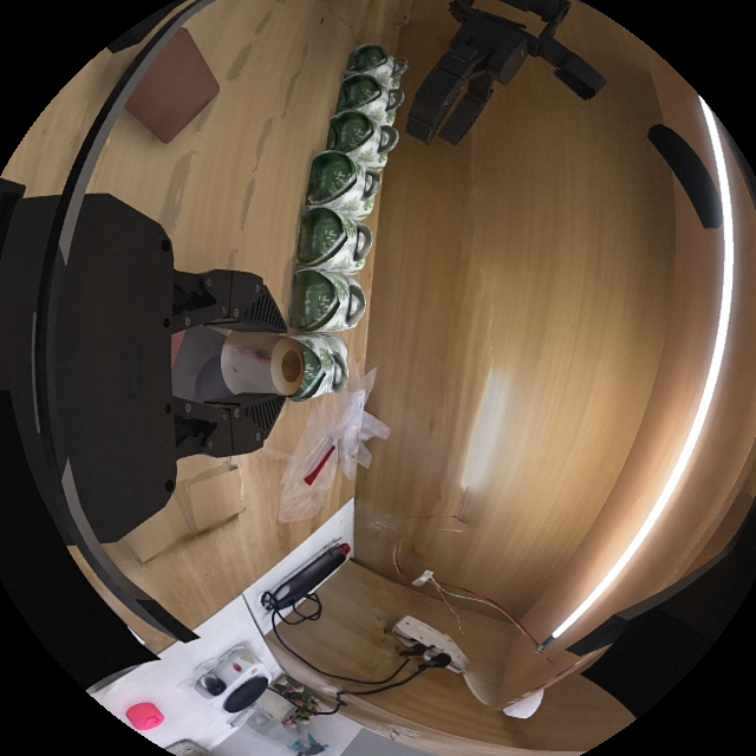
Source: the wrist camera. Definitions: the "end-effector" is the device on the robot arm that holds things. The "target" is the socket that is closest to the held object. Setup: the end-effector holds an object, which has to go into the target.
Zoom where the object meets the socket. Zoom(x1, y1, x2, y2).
zoom(100, 210, 340, 450)
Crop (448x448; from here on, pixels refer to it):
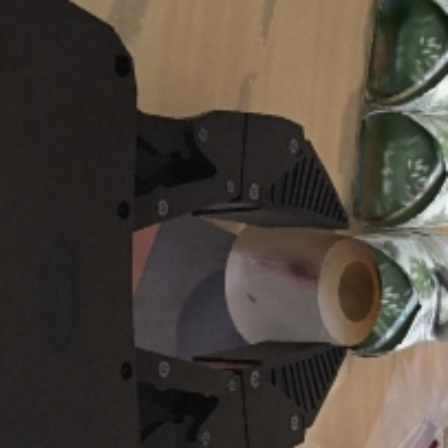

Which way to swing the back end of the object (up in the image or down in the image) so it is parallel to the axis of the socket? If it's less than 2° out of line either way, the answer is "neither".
down

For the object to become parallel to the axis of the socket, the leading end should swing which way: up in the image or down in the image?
up

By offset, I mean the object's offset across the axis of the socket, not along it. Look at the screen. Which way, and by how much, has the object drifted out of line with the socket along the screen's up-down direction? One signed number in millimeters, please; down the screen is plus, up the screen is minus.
-24.7 mm

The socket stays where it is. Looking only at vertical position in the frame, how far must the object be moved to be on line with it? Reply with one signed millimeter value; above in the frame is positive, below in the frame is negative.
-24.7 mm

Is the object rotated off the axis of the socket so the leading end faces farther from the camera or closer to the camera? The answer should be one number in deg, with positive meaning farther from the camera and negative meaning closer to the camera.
-4.4

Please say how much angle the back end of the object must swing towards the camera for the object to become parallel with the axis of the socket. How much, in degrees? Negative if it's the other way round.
4.4

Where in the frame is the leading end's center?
[272, 282]

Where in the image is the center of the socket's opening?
[230, 330]

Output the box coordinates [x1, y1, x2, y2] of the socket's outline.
[175, 266, 279, 391]

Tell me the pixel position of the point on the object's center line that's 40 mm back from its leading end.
[350, 282]

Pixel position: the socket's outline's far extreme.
[275, 345]

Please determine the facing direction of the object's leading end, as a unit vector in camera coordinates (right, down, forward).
[-0.94, -0.03, 0.33]

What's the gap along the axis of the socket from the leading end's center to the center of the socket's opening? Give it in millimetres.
21.4 mm

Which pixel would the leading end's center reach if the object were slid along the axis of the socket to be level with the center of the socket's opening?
[243, 273]

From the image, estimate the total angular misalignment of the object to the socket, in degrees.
13.7°
